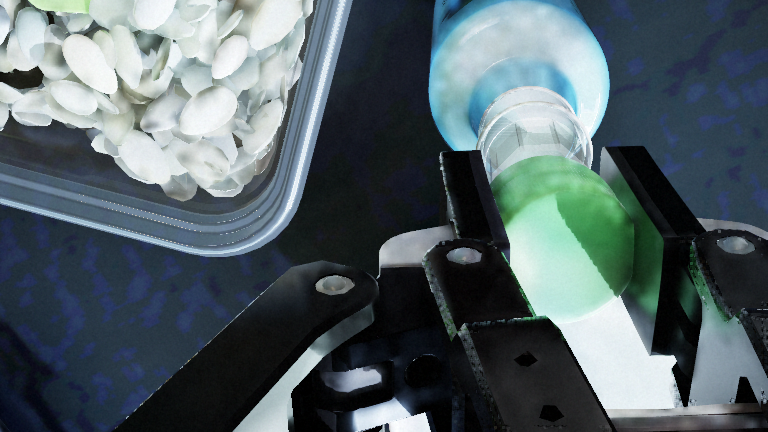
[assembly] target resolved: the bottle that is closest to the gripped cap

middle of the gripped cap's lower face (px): (543, 220)
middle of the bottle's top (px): (540, 189)
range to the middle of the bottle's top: 18.9 cm
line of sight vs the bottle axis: 23.9°
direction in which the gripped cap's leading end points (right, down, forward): [-0.03, -0.33, 0.94]
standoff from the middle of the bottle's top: 18.1 mm
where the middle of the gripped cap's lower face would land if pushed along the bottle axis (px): (535, 181)
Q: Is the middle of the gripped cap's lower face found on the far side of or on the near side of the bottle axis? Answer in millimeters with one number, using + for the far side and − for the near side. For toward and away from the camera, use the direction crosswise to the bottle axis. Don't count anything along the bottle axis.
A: -1.9
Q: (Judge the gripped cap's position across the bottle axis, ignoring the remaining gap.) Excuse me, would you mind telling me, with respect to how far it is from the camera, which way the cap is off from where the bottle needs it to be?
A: Too near the camera
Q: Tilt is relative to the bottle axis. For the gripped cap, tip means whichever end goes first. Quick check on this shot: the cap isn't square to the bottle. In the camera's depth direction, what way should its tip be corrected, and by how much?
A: Toward the camera, 4.1°
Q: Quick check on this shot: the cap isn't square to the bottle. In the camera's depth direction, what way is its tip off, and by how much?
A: Away from the camera, 4.1°
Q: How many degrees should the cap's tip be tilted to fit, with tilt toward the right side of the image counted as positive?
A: 6.6°
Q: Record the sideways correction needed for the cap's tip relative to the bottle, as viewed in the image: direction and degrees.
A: Right, 6.6°
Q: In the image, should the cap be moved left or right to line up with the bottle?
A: Right
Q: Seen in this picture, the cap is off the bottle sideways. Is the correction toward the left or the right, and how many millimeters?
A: Toward the right, 0.8 mm
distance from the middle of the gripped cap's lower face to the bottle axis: 2.0 mm
